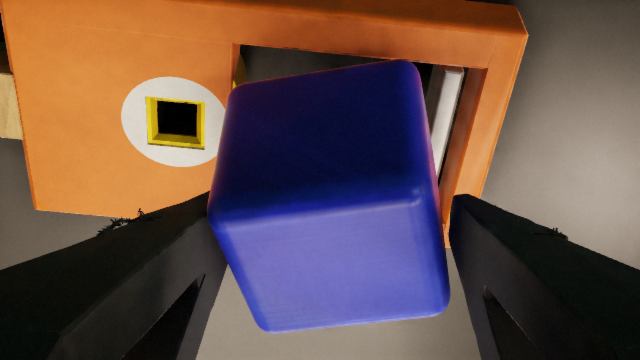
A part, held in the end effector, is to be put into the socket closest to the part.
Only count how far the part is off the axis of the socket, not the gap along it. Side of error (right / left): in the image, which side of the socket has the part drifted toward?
Left

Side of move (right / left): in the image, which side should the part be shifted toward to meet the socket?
Right

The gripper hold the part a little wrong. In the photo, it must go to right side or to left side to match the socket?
Right side

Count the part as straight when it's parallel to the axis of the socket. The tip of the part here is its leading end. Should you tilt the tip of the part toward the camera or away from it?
away

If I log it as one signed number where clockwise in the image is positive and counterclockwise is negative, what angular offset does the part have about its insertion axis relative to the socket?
-18°

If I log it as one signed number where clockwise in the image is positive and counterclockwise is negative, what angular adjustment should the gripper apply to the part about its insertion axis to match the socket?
18°

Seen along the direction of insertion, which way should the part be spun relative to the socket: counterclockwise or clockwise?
It should be spun clockwise.

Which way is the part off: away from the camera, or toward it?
toward
